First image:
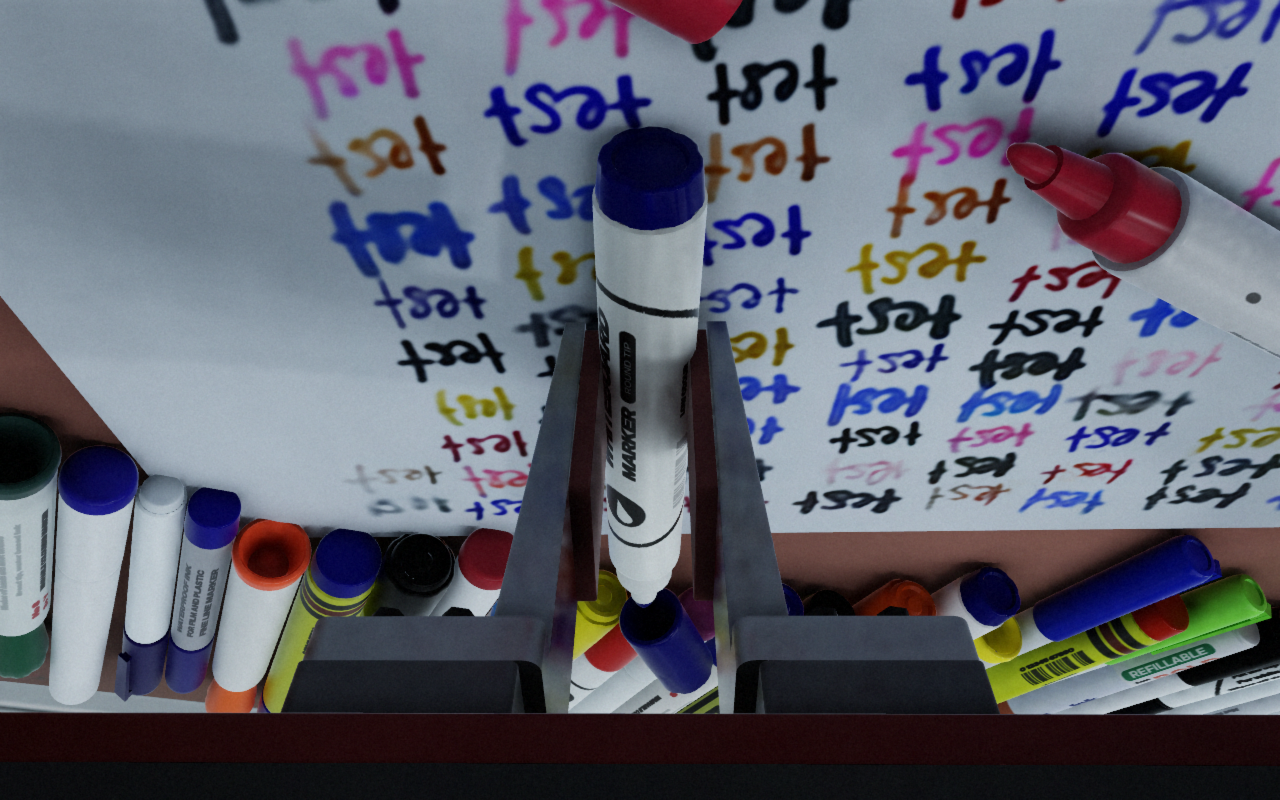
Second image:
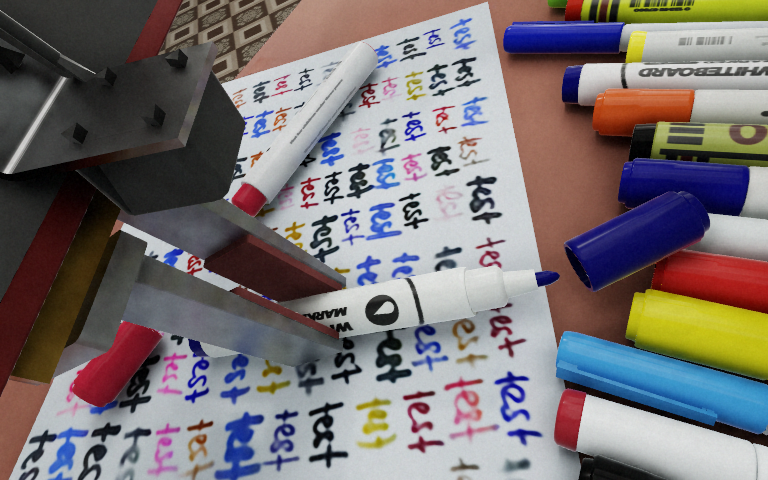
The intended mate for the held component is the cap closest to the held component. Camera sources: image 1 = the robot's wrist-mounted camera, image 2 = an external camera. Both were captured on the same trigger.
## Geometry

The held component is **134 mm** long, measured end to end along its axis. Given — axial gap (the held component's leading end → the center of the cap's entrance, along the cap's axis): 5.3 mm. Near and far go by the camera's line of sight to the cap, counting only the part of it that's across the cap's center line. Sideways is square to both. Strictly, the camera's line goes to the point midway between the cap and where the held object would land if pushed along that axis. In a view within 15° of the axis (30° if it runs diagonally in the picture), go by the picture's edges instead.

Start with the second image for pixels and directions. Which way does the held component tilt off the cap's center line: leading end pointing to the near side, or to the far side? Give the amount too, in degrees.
Near side, 8 degrees
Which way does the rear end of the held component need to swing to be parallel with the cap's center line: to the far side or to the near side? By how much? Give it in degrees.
Near side, 8 degrees
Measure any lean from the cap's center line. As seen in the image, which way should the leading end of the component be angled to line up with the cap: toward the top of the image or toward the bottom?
top
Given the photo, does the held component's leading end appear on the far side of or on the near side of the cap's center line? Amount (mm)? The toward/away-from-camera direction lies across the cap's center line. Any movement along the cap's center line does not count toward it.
0 mm
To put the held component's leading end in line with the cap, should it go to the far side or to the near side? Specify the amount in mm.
0 mm
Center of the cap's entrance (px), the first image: (649, 615)
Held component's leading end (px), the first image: (643, 605)
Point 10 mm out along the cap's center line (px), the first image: (637, 596)
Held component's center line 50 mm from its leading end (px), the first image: (645, 493)
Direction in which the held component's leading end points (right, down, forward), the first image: [0.00, 0.62, 0.79]
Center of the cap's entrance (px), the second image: (577, 267)
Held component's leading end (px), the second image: (560, 275)
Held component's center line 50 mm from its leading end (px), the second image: (401, 303)
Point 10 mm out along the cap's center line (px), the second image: (545, 282)
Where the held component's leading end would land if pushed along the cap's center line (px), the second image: (577, 267)
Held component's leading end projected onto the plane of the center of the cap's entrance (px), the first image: (650, 614)
